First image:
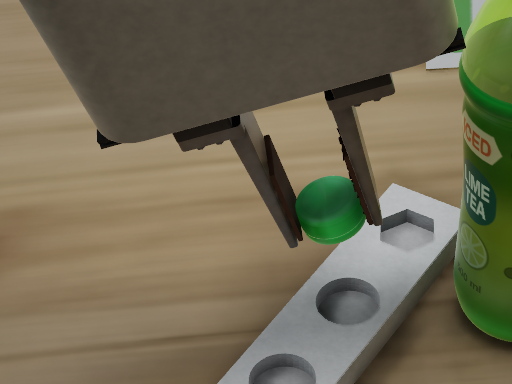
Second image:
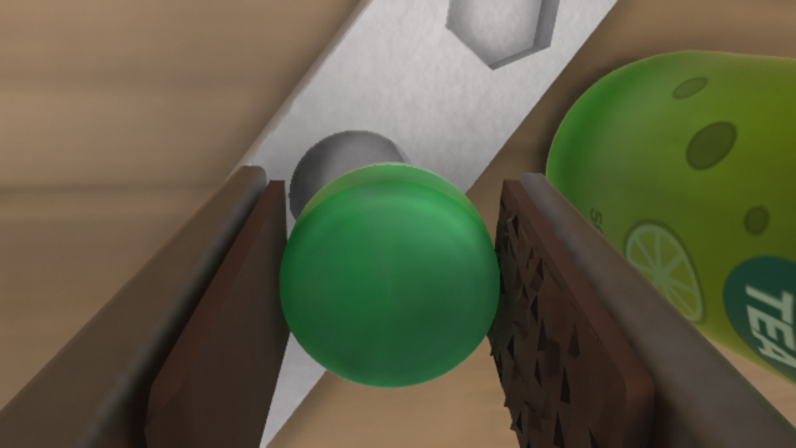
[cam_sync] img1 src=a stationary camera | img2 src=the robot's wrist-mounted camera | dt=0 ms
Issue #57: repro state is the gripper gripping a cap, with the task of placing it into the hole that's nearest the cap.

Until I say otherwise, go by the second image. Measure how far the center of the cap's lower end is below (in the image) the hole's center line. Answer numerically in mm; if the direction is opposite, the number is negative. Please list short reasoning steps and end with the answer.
Leading end at [390, 255], hole at [355, 196]
Gap along the axis ≈ 50.7 mm
Pushed straight in, it lands at [338, 186]
Its miss has a component of 11.0 px up in the image
Scale that way ≈ 4.21 px/mm
Offset = 11.0 / 4.21 = 2.6 mm
Answer: -2.6
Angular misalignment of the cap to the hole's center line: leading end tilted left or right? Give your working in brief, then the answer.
Leading end at [390, 255]
10 mm back along its center line: [389, 279]
If it were straight, that would be at [406, 278]
The difference has a component of 16.6 px left
At about 7.05 px/mm, that's 16.6 / 7.05 = 2.4 mm
Its back end leans asin(2.4 / 10) = 14° that way, so its leading end points right
Answer: right
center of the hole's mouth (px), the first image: [347, 300]
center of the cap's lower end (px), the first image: [335, 220]
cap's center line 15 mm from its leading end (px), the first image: [325, 197]
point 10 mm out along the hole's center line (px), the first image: [347, 286]
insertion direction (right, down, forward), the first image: [0.08, 0.74, 0.67]
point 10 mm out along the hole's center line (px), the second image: [363, 206]
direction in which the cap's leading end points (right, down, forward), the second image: [-0.01, -0.28, 0.96]
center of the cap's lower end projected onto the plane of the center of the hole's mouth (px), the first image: [338, 297]
